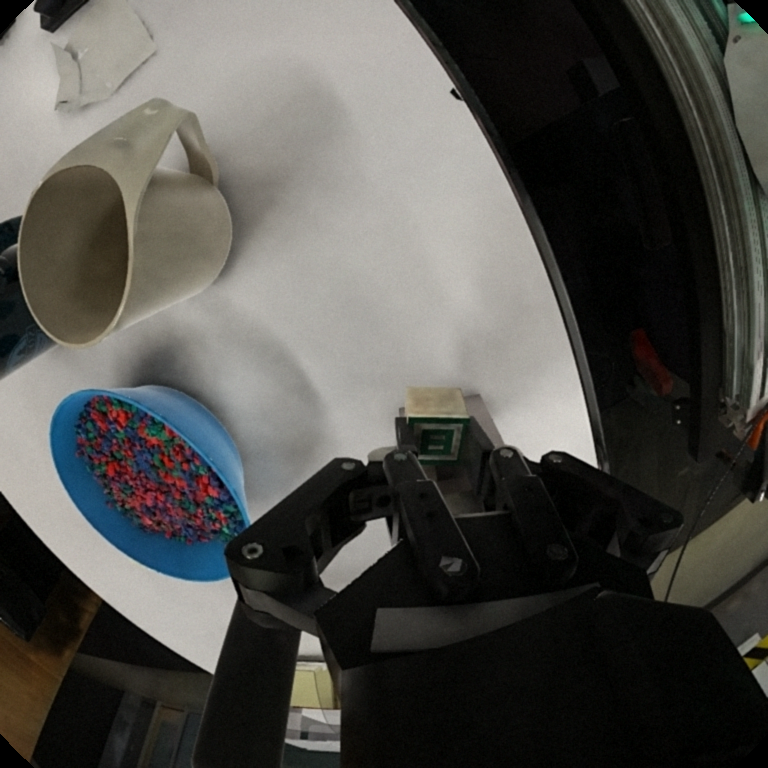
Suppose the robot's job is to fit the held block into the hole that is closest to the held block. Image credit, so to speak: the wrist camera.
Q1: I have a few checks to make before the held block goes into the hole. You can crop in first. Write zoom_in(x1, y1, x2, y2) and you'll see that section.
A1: zoom_in(340, 320, 570, 550)
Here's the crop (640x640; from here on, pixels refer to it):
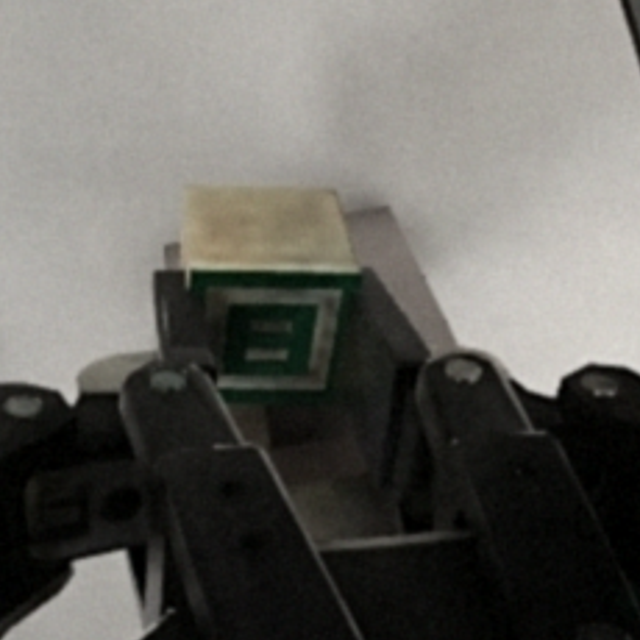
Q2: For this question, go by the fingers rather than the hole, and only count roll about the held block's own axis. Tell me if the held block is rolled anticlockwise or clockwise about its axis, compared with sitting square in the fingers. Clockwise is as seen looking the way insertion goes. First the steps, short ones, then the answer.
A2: Across its leading end, its midline runs from (178, 352) to (328, 354)
Square in the fingers, that would run from (179, 354) to (327, 352)
So it's rolled about 3° clockwise
=> clockwise
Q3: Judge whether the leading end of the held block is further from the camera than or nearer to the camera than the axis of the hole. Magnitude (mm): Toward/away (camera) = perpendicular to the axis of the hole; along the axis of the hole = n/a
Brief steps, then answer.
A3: Leading end at (254, 353), hole at (350, 418)
Gap along the axis ≈ 6.2 mm
Pushed straight in, it lands at (258, 379)
Its miss has a component of 50.3 px further from the camera
Scale that way ≈ 3.39 px/mm
Offset = 50.3 / 3.39 = 14.8 mm
=> further, 14.8 mm
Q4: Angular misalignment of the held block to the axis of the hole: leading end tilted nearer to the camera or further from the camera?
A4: further
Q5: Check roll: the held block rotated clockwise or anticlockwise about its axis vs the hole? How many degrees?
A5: clockwise, 1°
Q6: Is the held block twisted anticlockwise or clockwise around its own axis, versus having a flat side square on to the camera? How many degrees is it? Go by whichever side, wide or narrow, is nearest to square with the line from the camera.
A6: anticlockwise, 9°
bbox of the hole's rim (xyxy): [259, 355, 452, 489]
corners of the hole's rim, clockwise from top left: (259, 383), (412, 355), (452, 456), (278, 489)
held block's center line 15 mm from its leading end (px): (262, 288)
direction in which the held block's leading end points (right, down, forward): [-0.02, 0.87, 0.50]
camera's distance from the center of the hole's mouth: 17.8 cm
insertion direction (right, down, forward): [0.19, 0.89, 0.41]
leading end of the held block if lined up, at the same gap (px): (348, 390)
